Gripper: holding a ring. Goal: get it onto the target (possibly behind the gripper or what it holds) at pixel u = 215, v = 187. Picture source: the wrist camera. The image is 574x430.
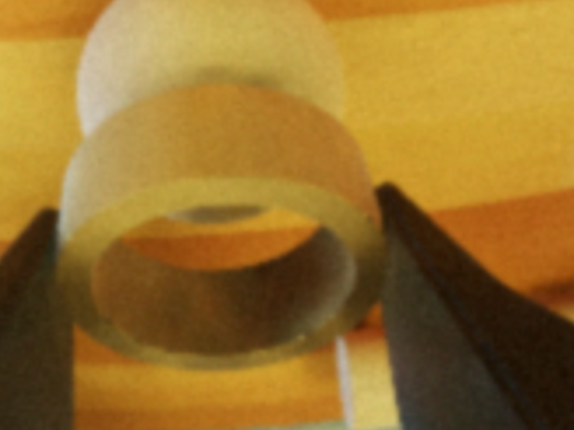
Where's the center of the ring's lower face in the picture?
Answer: [217, 199]

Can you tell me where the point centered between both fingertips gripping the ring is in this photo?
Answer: [228, 239]

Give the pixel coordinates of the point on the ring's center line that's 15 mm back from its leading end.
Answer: [223, 288]

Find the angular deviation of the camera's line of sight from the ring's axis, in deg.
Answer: 48 degrees

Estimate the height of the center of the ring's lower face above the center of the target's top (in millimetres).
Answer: 0 mm

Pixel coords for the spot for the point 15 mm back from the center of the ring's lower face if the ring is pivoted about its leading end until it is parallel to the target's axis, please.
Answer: [222, 287]

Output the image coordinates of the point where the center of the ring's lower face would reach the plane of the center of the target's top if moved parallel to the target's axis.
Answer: [217, 197]

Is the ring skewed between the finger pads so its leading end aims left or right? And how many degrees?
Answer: 0 degrees

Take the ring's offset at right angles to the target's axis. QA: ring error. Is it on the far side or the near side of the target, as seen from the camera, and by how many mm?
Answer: Far side, 2 mm

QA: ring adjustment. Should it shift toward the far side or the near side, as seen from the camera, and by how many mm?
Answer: Near side, 2 mm

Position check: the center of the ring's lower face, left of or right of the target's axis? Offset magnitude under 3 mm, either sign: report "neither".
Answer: neither
